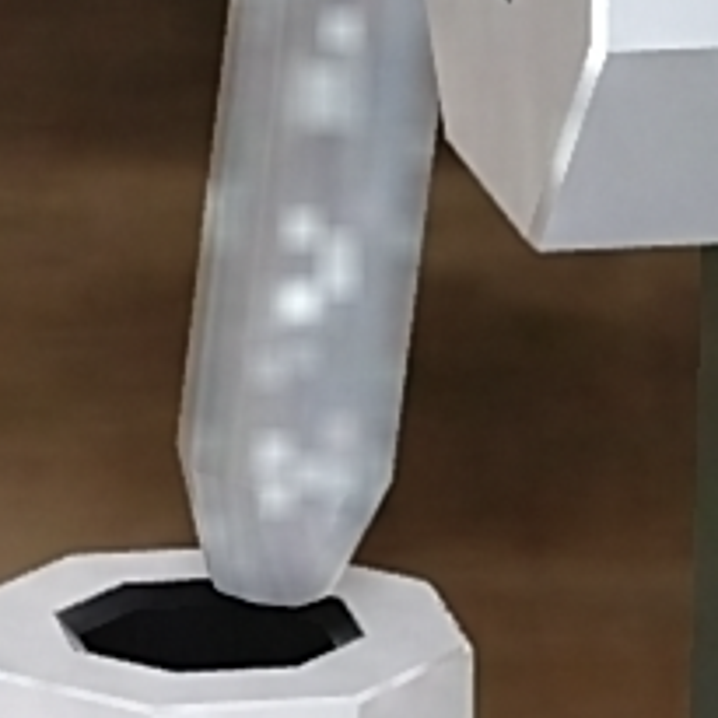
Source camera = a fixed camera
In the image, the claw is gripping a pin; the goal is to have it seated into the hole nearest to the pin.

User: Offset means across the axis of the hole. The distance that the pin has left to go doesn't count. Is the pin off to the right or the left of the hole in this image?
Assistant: The right
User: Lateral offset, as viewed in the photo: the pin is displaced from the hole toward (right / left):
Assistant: Right
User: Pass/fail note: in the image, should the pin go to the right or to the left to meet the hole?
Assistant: To the left
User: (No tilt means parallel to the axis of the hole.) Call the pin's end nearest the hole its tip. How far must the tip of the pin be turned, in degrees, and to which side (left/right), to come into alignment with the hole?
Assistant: 6 degrees, right
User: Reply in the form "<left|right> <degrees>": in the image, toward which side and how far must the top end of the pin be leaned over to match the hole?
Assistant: left 6
